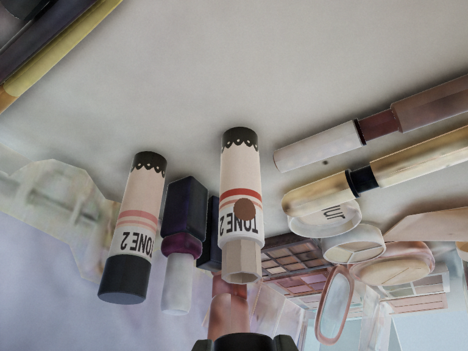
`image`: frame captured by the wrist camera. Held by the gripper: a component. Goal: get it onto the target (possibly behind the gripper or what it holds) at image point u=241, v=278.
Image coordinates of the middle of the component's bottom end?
(243, 340)
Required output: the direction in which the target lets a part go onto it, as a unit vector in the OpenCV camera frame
[0.00, -0.80, 0.60]
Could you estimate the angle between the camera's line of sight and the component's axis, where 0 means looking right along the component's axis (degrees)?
76 deg
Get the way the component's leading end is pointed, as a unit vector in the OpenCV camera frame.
[-0.01, -0.73, 0.68]
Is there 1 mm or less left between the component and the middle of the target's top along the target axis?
no
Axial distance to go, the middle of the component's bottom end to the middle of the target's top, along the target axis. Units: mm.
21.6 mm
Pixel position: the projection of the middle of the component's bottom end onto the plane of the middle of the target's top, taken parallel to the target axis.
(242, 275)
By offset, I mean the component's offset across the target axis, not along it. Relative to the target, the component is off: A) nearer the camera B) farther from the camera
A
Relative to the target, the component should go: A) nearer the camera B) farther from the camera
B
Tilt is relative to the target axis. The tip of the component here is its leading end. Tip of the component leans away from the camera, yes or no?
Yes
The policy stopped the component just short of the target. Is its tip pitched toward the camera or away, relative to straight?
Its tip is pitched away from the camera.
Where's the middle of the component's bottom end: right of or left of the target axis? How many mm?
right, 0.4 mm
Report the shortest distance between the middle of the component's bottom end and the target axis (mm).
3.2 mm
